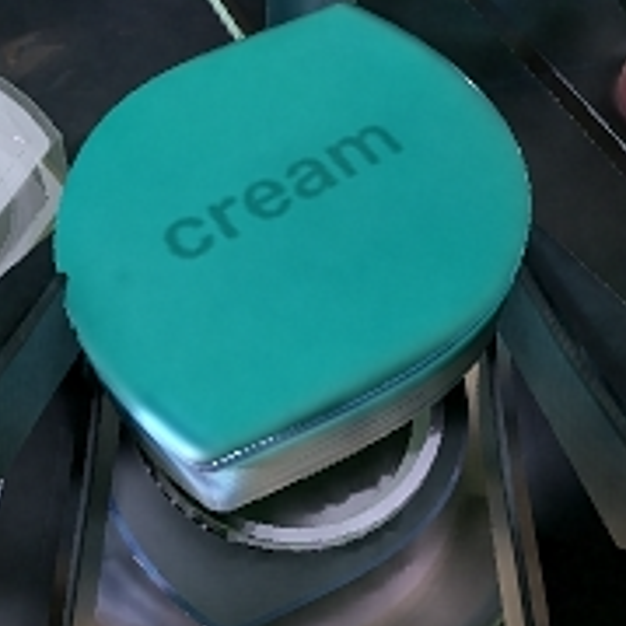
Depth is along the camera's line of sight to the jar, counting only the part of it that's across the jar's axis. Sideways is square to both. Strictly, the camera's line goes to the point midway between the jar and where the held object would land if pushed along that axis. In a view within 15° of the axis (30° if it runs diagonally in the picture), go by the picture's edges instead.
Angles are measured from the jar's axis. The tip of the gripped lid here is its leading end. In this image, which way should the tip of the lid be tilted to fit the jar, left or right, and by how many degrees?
Left, 13 degrees

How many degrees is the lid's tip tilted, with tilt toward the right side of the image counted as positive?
13°

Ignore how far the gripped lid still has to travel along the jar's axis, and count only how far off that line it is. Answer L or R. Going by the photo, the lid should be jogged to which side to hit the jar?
R

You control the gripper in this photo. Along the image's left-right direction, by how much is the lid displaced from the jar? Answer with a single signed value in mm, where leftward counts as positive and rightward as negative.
+6.1 mm

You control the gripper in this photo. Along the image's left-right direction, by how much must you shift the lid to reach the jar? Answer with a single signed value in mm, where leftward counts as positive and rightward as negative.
-6.1 mm

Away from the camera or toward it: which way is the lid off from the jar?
away

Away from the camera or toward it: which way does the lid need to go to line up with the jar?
toward

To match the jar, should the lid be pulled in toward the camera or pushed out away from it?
Pulled in

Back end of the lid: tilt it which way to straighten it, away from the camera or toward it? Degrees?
Toward the camera, 3°

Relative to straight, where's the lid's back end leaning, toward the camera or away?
It's leaning away from the camera.

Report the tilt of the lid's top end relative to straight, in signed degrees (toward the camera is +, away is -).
-3°
